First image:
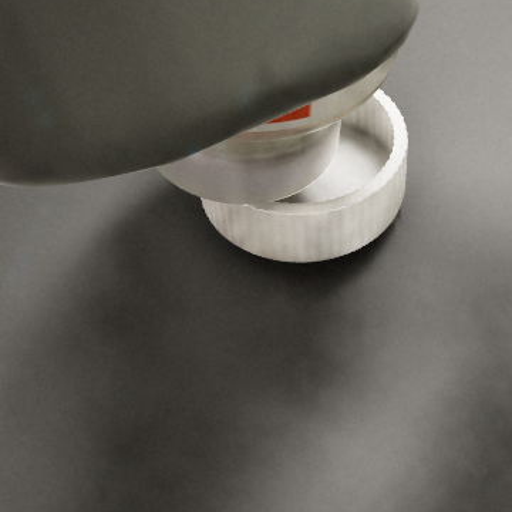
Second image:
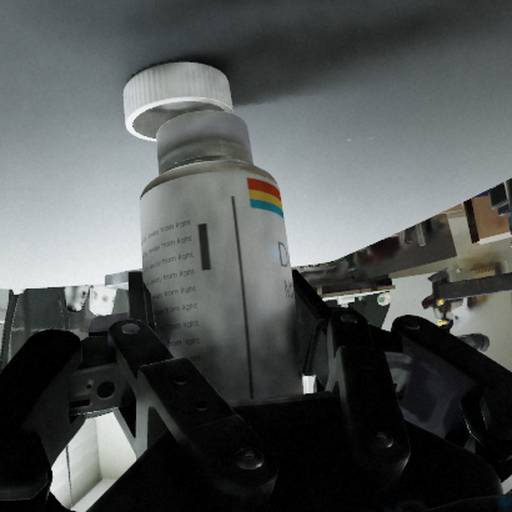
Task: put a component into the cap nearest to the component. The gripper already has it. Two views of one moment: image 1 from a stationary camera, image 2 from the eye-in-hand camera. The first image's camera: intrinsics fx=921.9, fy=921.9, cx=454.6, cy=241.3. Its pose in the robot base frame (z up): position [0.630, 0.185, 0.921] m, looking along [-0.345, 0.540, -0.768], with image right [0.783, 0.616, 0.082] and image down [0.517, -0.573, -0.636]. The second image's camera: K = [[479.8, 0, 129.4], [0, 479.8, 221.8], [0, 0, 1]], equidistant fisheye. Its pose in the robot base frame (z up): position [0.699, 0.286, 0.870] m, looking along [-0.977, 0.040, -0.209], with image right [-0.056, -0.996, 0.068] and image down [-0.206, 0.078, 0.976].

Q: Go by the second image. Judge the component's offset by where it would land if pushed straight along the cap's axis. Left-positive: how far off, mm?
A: -7.6 mm
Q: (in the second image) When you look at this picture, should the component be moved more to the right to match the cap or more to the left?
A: left
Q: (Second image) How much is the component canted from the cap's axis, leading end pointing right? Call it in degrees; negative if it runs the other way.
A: 0
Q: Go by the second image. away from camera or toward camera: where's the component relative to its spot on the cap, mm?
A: away from camera, 7.1 mm
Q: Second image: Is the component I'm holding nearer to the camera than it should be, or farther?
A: It's farther than it should be.
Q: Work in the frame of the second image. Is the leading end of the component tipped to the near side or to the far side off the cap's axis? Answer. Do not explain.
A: far side
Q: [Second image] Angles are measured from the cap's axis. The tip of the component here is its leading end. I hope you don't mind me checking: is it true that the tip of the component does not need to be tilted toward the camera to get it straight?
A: No
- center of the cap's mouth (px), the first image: (300, 133)
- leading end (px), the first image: (242, 128)
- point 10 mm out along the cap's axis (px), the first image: (298, 92)
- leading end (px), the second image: (202, 135)
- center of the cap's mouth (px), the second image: (179, 122)
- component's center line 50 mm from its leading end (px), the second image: (216, 264)
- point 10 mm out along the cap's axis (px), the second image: (182, 147)
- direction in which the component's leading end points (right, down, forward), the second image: [-0.04, -0.94, 0.33]
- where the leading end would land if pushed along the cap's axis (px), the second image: (201, 127)
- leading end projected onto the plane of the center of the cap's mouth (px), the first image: (243, 140)
